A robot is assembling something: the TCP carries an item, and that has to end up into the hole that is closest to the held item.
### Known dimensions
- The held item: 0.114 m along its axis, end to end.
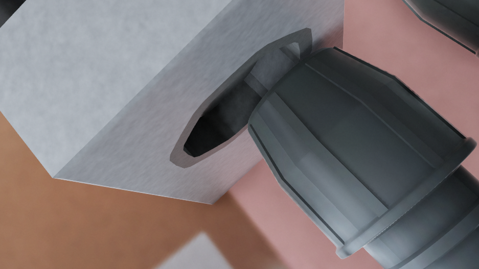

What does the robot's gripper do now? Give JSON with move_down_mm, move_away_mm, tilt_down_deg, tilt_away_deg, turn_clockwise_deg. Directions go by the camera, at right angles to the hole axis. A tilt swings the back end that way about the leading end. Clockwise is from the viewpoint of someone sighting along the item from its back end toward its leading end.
{"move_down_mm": 11.6, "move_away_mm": -18.4, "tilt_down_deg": 0, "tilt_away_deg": -1, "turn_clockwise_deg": 0}
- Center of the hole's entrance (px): (243, 103)
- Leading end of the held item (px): (287, 88)
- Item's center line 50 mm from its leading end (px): (418, 214)
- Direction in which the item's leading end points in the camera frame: [-0.63, -0.71, 0.31]
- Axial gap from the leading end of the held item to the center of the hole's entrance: 1 mm
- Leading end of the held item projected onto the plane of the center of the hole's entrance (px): (284, 85)
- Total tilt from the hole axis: 1°
